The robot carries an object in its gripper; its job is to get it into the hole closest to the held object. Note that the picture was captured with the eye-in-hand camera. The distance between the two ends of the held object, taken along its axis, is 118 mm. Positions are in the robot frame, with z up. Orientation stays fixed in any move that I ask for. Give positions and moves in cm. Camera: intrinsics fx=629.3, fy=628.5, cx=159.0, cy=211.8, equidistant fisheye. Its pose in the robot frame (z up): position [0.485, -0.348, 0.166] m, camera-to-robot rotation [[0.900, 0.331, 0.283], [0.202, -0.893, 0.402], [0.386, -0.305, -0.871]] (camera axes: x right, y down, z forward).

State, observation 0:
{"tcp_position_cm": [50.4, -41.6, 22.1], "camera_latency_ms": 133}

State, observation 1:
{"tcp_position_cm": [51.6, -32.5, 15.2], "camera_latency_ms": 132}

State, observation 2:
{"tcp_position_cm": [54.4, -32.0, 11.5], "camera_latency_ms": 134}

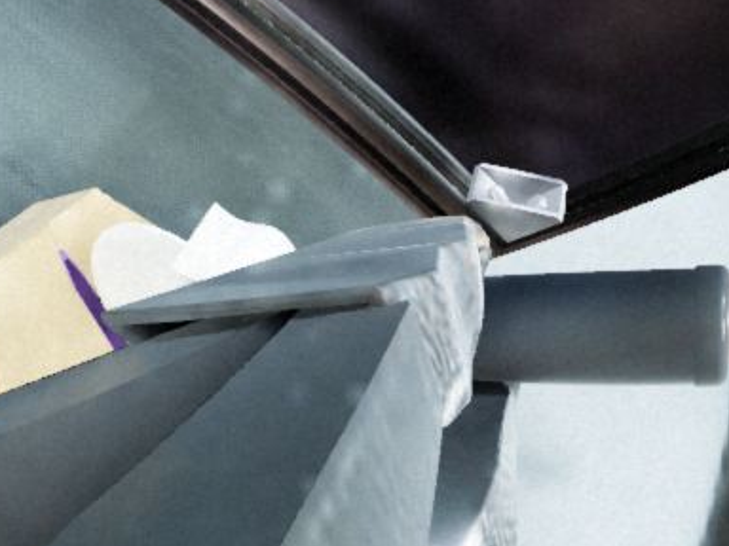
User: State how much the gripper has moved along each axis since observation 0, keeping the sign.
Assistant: [4.0, 9.6, -10.6]
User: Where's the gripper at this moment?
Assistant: [54.4, -32.0, 11.5]
